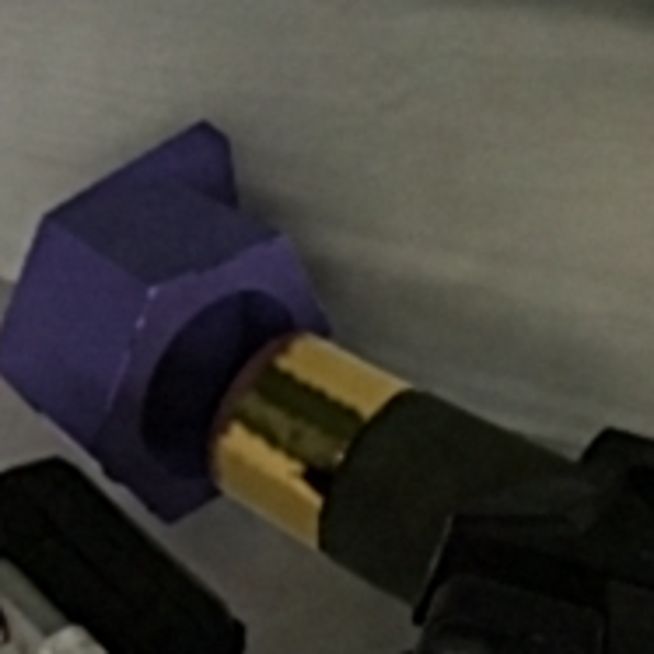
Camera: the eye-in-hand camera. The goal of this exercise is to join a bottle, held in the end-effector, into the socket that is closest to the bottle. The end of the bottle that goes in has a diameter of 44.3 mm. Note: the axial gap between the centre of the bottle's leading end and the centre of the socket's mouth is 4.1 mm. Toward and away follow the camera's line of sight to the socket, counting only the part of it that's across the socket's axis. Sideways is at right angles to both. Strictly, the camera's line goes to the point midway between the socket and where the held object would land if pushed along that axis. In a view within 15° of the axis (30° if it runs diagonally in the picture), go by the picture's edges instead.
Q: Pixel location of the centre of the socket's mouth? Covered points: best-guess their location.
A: (224, 387)
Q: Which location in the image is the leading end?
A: (266, 411)
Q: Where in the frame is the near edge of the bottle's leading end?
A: (226, 386)
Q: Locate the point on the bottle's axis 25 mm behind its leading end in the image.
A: (349, 459)
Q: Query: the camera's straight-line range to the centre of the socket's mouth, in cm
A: 21.8 cm
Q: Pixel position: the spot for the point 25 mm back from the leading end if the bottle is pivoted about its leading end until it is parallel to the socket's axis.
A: (343, 459)
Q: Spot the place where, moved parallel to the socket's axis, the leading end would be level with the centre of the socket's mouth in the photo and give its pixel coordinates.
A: (254, 404)
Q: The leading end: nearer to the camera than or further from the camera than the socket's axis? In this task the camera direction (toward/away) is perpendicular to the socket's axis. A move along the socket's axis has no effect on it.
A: further
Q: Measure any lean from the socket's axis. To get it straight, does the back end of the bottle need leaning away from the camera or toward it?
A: Toward the camera
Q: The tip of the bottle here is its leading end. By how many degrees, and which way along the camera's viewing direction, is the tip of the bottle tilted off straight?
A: 6° toward the camera
